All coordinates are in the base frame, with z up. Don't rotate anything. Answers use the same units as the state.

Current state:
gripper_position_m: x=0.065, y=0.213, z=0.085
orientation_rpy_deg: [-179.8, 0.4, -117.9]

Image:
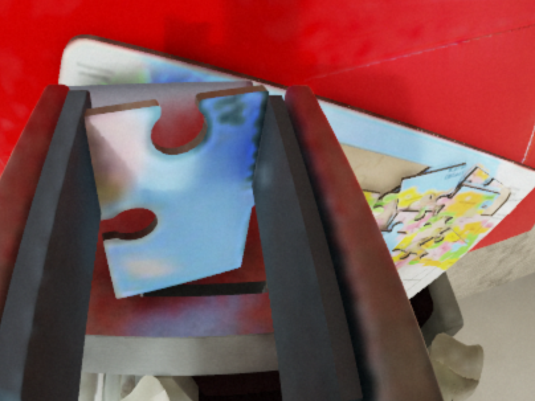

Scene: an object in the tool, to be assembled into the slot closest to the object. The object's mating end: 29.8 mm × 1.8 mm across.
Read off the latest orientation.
[-179.8, 0.4, -117.9]
